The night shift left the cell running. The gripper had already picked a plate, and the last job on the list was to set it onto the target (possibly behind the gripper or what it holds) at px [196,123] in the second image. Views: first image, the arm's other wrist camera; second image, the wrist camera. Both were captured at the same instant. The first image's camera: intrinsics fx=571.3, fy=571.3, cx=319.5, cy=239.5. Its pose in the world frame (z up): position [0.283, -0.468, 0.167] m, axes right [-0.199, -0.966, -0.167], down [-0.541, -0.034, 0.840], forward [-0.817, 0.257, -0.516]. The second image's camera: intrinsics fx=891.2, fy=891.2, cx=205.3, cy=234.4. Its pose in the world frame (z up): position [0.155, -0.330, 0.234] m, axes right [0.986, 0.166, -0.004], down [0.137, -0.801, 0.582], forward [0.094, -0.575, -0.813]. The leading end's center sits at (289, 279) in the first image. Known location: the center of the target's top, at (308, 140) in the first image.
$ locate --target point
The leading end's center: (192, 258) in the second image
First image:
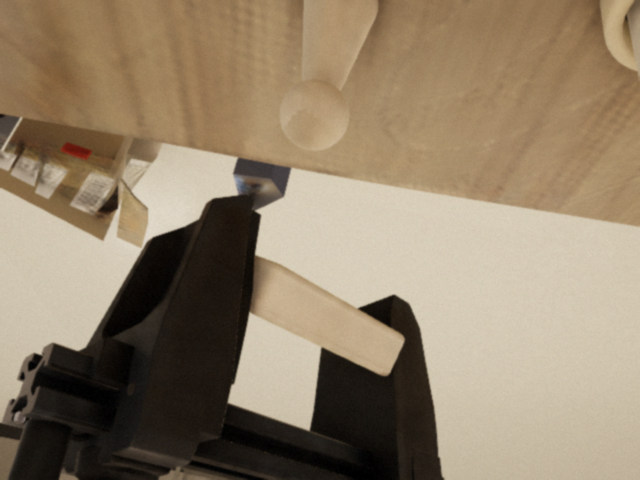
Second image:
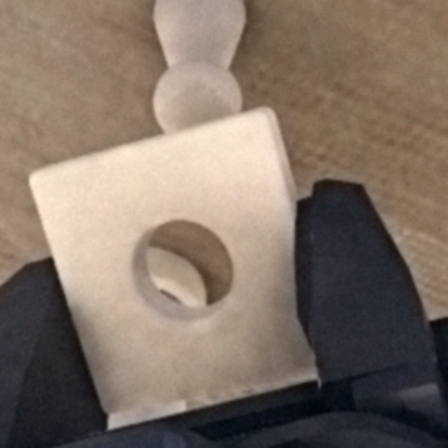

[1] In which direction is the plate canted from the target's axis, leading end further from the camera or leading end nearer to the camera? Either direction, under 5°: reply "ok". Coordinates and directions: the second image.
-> Further
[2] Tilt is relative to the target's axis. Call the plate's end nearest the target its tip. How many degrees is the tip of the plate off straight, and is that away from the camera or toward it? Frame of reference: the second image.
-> 24°, away from the camera
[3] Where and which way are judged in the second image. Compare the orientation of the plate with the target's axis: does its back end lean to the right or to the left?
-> Left
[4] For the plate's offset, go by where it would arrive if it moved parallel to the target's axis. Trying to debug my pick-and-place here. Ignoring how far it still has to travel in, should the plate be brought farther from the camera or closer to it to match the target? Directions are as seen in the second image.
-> Closer
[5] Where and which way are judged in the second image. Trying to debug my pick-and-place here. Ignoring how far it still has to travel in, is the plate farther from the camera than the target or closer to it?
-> Farther
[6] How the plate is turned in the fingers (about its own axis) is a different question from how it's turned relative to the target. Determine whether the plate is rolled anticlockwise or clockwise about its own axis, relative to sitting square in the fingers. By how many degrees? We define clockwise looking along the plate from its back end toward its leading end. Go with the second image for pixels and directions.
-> Clockwise, 2°
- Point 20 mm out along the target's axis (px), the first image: (295, 198)
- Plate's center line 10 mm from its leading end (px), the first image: (270, 318)
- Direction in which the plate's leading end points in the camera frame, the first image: [0.44, -0.89, 0.15]
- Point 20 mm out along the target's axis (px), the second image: (195, 171)
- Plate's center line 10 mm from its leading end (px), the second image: (179, 271)
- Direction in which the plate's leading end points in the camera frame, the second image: [0.21, -0.20, 0.96]
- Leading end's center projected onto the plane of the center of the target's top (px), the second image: (195, 137)
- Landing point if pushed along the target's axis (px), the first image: (320, 140)
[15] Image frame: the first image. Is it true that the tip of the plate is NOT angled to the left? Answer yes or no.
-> yes
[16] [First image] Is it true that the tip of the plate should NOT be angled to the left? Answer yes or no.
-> no
